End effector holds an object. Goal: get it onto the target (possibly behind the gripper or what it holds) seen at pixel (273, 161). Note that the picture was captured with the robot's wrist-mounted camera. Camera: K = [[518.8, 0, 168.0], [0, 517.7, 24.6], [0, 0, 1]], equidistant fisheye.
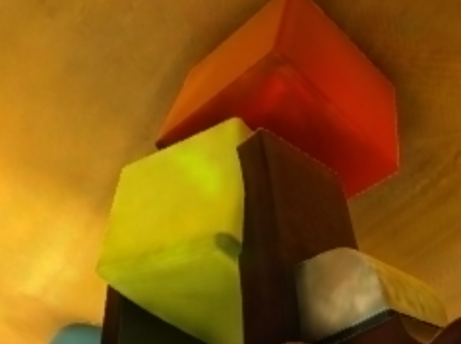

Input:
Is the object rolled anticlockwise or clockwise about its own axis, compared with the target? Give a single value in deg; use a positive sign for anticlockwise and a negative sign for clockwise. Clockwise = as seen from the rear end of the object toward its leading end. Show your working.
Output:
Across its leading end, its midline runs from [173, 139] to [276, 236]
Matched to the target, that would run from [164, 145] to [285, 232]
So it's rolled about 9° clockwise
Answer: -9

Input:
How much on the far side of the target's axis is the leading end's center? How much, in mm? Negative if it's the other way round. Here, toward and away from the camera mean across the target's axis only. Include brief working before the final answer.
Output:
Leading end at [229, 192], target at [273, 161]
Gap along the axis ≈ 4.9 mm
Pushed straight on, it lands at [233, 175]
Its miss has a component of 22.8 px further from the camera
Scale that way ≈ 3.46 px/mm
Offset = 22.8 / 3.46 = 6.6 mm
Answer: +6.6

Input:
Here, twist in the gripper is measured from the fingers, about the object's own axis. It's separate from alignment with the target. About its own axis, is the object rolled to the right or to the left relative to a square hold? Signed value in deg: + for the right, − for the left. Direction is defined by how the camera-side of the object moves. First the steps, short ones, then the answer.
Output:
Across its leading end, its midline runs from [173, 139] to [276, 236]
Square in the fingers, that would run from [164, 145] to [285, 232]
So it's rolled about 8° to the right
Answer: +8

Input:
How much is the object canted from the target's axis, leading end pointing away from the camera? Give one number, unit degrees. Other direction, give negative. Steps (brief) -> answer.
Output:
If it were straight, the object would be seen about 48° from end-on
It's seen about 49° from end-on
Its rear end leans 49 - 48 = 1° further from the camera, so its leading end points nearer to the camera
Answer: -1

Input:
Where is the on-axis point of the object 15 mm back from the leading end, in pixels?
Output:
[216, 251]

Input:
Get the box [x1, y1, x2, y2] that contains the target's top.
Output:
[148, 48, 404, 242]

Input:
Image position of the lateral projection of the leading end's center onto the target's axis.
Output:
[270, 178]
